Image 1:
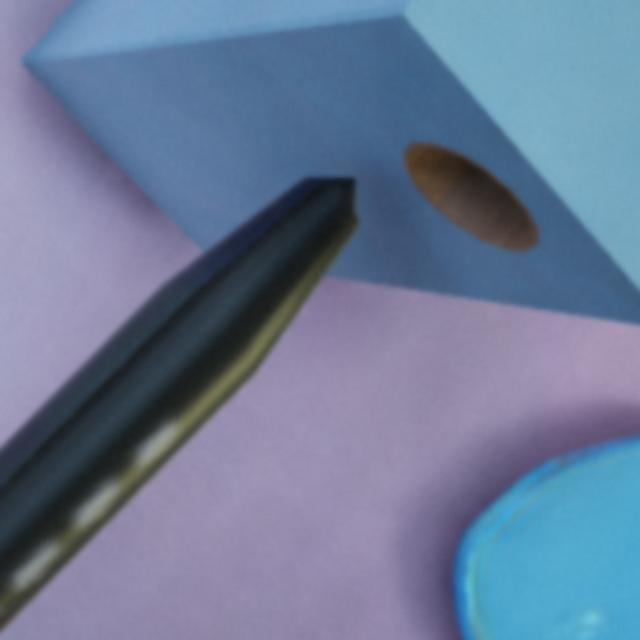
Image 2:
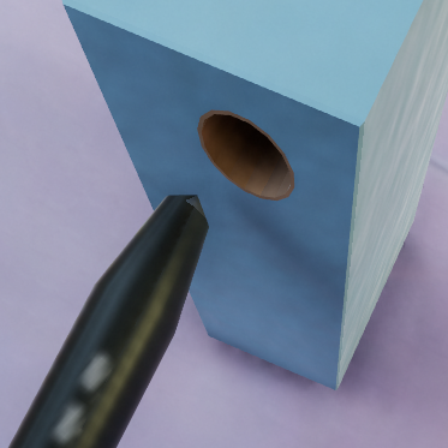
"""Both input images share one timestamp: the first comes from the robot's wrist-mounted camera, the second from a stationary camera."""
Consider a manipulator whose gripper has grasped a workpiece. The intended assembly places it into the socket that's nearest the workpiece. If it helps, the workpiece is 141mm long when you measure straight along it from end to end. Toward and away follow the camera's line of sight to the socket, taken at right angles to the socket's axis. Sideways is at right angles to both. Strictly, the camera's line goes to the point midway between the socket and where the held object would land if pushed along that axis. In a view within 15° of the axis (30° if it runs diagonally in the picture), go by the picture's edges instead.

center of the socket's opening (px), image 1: [469, 197]
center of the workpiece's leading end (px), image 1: [355, 177]
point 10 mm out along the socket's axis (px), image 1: [385, 292]
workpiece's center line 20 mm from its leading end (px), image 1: [179, 356]
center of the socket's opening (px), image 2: [246, 158]
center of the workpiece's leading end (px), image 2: [197, 194]
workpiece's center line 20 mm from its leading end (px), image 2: [125, 331]
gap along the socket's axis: 4 mm
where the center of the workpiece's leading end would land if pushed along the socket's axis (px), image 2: [209, 171]
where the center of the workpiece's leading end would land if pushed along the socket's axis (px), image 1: [385, 143]

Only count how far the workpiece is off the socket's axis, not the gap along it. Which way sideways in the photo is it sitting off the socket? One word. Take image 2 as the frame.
left

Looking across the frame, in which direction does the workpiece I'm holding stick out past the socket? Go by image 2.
To the left.

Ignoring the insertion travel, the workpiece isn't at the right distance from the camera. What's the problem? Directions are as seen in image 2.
It's too far from the camera.

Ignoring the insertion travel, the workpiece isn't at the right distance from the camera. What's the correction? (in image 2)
Bring it closer to the camera.

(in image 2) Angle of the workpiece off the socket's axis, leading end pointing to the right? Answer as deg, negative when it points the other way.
0

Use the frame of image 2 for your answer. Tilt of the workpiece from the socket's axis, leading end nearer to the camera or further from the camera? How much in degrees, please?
4 degrees nearer

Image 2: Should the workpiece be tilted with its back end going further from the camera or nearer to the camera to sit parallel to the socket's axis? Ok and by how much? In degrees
4 degrees nearer

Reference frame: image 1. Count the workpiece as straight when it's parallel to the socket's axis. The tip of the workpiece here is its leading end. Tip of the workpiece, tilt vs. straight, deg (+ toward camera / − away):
2°

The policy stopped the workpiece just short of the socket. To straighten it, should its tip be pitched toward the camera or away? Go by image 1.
Its tip should be pitched away from the camera.
